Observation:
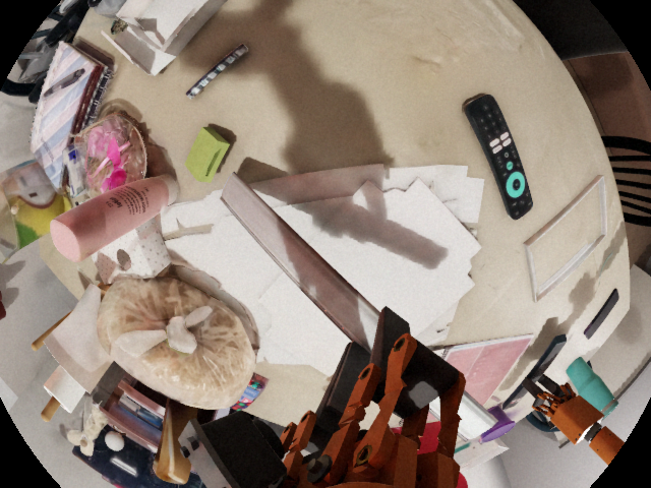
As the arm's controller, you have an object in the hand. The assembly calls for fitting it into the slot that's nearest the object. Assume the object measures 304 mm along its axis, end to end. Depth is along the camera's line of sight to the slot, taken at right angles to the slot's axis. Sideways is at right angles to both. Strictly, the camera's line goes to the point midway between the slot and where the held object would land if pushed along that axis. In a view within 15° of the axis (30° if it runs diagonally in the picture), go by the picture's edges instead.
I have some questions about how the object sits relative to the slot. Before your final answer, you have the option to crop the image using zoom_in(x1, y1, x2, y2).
zoom_in(190, 110, 350, 270)
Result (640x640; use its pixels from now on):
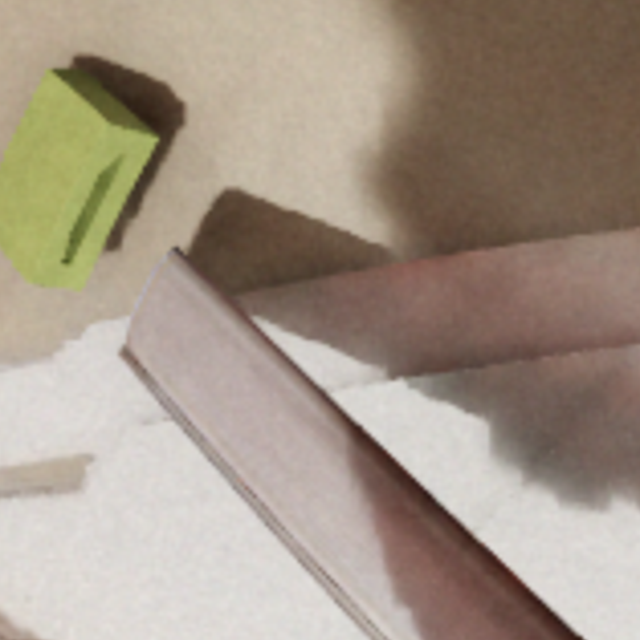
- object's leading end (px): (143, 300)
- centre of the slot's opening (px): (89, 209)
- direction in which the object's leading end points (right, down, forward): [-0.69, -0.64, 0.33]
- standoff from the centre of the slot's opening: 29.1 mm
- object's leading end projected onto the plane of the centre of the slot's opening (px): (90, 243)
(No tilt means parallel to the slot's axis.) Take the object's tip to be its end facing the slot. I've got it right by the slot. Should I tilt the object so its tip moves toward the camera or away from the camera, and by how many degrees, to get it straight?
Tip toward the camera, 2°
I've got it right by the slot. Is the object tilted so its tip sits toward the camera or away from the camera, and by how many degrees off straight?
Tip away from the camera, 2°
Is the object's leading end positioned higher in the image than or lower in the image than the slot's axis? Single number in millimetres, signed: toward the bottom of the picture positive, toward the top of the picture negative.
+5.8
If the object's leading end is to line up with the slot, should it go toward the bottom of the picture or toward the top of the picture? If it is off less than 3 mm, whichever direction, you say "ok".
up
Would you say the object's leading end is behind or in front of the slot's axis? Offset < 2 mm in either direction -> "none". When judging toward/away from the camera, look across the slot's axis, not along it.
behind
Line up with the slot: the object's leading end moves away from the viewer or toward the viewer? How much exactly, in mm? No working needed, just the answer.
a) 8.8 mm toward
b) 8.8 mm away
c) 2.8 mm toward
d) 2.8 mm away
a
